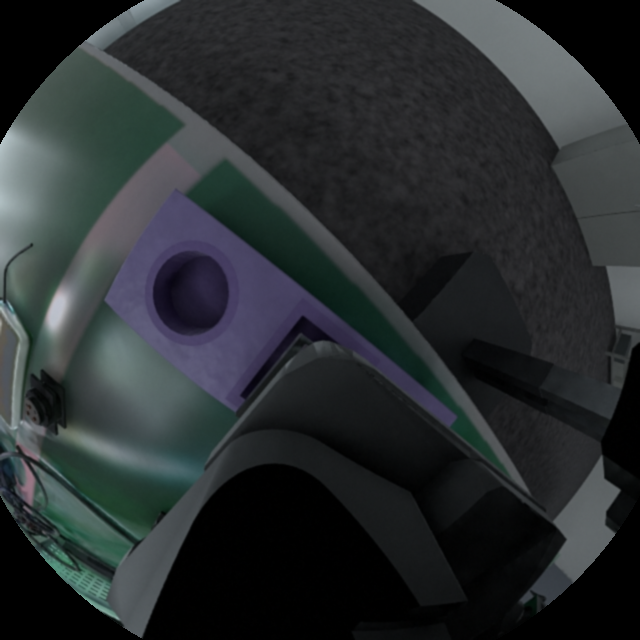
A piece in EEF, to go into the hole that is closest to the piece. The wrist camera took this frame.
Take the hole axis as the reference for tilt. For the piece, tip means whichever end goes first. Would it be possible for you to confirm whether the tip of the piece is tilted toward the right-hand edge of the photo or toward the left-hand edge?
It is tilted toward the left-hand edge.
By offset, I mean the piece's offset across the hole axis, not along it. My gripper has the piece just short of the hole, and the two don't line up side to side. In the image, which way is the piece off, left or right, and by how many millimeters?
Left, 3.0 mm
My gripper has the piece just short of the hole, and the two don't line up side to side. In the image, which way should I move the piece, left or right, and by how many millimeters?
Right, 3.0 mm
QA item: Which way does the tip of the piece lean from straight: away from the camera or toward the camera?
The tip leans 7° toward the camera.
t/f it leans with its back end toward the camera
false
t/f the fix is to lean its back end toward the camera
true
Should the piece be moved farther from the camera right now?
No
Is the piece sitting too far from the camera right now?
Yes
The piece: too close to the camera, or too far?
Too far
